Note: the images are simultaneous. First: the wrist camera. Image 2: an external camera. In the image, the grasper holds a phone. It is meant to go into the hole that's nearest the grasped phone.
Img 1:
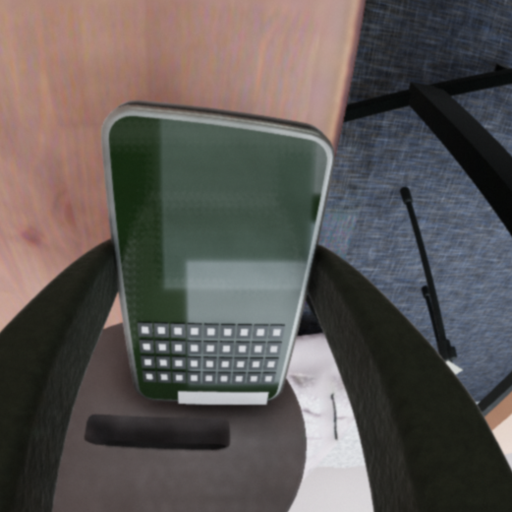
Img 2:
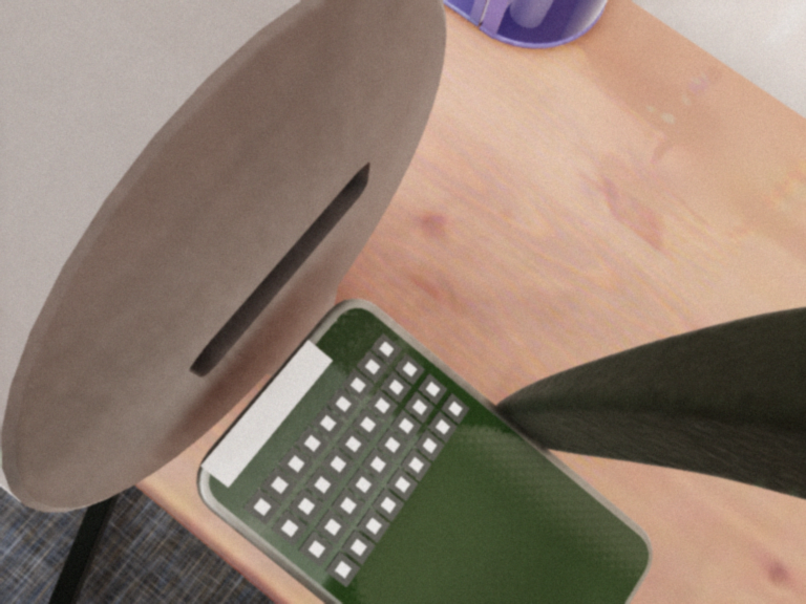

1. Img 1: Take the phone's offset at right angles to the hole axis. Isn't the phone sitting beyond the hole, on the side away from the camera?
Yes
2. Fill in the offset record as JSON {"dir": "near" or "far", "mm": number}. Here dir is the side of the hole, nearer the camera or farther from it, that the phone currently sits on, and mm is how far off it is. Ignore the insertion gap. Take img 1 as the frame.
{"dir": "far", "mm": 8}
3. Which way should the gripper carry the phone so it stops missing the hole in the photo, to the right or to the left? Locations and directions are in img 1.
It should carry it to the left.
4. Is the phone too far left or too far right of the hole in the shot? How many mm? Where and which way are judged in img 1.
Right, 23 mm
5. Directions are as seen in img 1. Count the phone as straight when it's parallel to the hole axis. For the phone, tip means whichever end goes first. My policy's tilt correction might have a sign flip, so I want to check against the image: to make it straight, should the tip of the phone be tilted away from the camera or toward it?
The tip should be tilted away from the camera.
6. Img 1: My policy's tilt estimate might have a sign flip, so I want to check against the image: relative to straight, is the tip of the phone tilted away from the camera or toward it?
The tip is tilted toward the camera.
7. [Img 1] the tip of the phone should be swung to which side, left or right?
right
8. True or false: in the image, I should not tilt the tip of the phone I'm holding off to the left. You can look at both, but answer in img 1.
True
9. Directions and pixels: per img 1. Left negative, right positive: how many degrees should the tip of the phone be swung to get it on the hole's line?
4°
